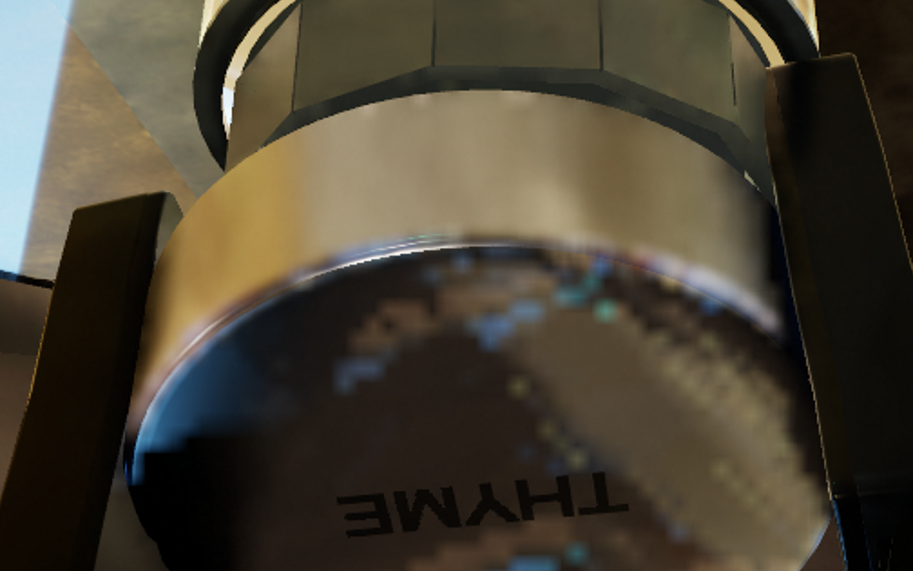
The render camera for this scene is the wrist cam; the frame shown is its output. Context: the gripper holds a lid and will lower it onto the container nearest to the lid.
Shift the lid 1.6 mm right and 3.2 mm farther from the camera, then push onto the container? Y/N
No. That move goes the wrong way. Swing the lid's tail end 2.1° left and 13.0° farther from the camera, pivoting on its leading end. Move the lid 1.6 mm right and 3.2 mm closer to the camera. Then guide it straight on.
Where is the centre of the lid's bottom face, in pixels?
x=478, y=345
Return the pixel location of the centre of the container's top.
x=504, y=239
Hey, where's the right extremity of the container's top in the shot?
x=791, y=244
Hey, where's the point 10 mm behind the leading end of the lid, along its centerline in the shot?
x=481, y=465
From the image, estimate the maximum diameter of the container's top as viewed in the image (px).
567 px
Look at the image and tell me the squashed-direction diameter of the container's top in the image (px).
313 px
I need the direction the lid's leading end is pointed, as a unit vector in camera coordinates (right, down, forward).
[0.01, -0.65, 0.76]
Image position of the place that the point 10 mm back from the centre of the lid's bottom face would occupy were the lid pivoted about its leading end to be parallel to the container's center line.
x=475, y=485
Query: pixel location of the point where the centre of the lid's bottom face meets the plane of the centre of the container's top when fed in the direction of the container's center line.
x=479, y=265
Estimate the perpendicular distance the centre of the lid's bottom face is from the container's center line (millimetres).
3.6 mm
